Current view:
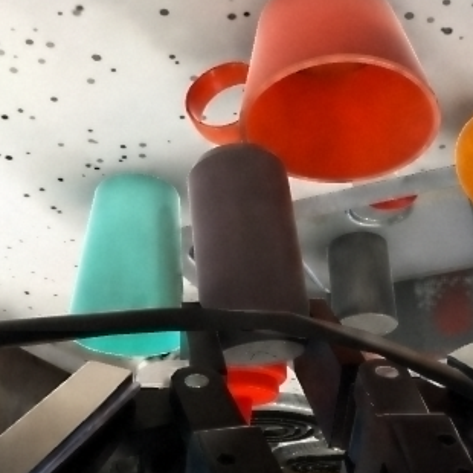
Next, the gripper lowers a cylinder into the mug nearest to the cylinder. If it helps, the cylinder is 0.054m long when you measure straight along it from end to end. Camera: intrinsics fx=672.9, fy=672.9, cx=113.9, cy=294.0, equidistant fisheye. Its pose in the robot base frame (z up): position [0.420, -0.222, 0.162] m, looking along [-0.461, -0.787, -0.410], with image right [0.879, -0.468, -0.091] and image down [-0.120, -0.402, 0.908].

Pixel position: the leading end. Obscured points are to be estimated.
(235, 165)

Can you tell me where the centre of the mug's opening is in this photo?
(340, 127)

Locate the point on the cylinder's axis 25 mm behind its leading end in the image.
(246, 246)

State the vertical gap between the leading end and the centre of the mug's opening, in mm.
12

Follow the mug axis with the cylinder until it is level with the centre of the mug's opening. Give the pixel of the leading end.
(235, 132)

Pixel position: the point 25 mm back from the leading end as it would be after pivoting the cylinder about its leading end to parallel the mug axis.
(235, 245)

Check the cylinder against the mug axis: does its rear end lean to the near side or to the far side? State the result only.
Far side

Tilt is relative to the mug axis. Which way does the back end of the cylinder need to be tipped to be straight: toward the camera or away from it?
The back end needs to be tipped toward the camera.

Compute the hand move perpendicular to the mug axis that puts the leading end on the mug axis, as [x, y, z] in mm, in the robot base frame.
[29.4, -7.0, 0.0]

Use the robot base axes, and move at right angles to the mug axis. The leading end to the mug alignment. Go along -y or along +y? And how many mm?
7 mm -y

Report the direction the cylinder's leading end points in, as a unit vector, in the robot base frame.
[-0.10, 0.09, -0.99]

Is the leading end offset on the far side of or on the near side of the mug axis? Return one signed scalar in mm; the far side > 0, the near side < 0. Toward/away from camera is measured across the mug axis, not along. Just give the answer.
0

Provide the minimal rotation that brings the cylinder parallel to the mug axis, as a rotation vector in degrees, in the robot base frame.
[-5, -6, 0]

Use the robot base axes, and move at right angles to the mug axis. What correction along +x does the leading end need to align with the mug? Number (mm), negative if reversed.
29
